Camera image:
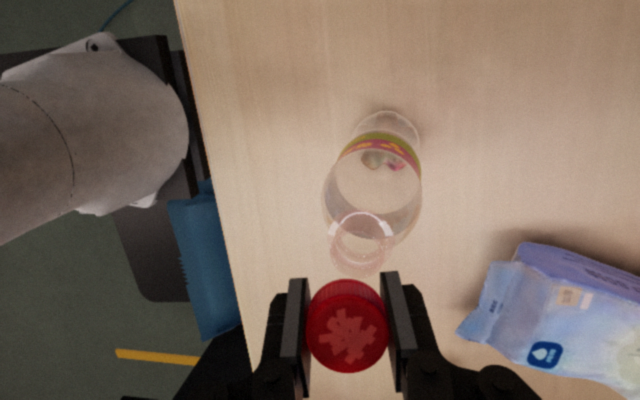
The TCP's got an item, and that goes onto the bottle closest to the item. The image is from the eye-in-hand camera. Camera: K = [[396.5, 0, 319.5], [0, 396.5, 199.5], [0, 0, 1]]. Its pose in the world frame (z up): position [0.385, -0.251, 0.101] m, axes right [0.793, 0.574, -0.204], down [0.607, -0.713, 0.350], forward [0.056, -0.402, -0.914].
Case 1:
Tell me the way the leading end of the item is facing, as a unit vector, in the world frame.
[0.02, -0.28, -0.96]
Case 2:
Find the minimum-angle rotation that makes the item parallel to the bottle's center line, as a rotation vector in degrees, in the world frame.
[16, 1, 0]
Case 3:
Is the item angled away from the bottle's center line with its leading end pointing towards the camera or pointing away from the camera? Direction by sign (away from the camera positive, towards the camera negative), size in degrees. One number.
15.2
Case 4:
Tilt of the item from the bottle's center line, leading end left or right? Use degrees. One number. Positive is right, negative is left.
-6.3
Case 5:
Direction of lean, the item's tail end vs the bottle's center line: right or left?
right
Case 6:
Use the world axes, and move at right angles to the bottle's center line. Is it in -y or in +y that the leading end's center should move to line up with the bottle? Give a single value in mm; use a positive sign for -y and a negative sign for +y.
-5.4
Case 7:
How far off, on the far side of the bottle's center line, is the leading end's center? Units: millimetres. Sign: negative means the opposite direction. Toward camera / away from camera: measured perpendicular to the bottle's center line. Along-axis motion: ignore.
6.9
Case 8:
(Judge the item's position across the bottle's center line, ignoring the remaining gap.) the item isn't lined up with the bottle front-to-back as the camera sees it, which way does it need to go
forward, toward the camera
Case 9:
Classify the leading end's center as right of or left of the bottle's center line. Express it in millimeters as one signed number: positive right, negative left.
1.8
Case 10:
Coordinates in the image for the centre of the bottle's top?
[356, 255]
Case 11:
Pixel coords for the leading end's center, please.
[346, 315]
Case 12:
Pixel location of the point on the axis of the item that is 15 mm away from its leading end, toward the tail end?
[347, 333]
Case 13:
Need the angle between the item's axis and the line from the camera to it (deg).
23.5°
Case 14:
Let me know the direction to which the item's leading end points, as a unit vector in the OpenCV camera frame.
[0.05, -0.13, 0.99]
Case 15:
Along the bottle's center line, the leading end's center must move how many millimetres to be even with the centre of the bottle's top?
35.0 mm
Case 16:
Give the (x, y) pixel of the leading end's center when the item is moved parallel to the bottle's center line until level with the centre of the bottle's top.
[357, 268]
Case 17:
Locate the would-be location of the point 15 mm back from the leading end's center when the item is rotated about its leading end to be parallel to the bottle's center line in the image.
[340, 342]
